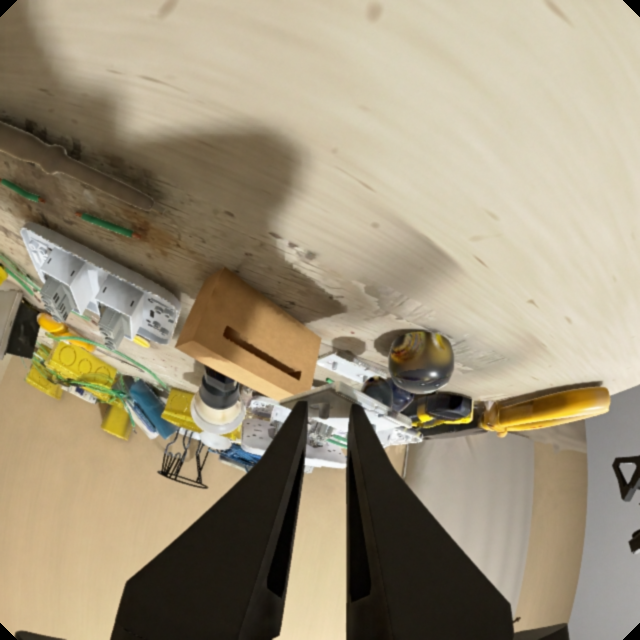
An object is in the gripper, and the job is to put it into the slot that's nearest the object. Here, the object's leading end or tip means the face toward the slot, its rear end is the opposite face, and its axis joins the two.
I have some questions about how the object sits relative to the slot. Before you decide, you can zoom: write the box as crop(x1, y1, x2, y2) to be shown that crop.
crop(150, 260, 420, 530)
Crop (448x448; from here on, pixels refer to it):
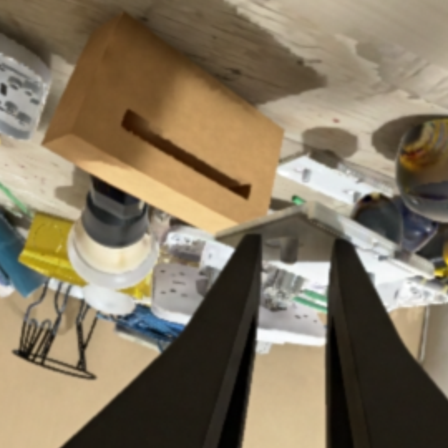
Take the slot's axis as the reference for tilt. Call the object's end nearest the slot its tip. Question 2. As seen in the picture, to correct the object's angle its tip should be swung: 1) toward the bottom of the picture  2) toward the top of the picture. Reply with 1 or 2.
2
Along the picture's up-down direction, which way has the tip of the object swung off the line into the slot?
Downward
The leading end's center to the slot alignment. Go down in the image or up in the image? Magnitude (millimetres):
up, 29.1 mm
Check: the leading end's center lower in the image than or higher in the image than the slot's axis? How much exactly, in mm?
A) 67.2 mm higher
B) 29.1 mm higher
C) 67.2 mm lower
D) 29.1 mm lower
D
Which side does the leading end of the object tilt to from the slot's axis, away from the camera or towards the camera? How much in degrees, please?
0°
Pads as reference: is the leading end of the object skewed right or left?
left
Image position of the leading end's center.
x=285, y=266
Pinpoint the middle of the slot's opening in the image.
x=192, y=158
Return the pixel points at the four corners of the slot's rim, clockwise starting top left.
x=127, y=107, x=252, y=184, x=248, y=201, x=119, y=126
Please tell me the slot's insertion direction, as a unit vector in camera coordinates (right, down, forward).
[-0.75, 0.22, 0.62]
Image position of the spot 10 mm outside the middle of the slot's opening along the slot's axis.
x=216, y=153
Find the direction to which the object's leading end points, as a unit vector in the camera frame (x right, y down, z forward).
[-0.73, 0.37, 0.58]
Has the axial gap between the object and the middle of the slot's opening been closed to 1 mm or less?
no
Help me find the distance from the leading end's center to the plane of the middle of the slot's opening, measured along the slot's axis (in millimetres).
29.3 mm
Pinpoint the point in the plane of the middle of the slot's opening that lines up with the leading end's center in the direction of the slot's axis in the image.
x=202, y=265
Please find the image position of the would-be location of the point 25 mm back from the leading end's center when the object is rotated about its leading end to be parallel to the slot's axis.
x=380, y=264
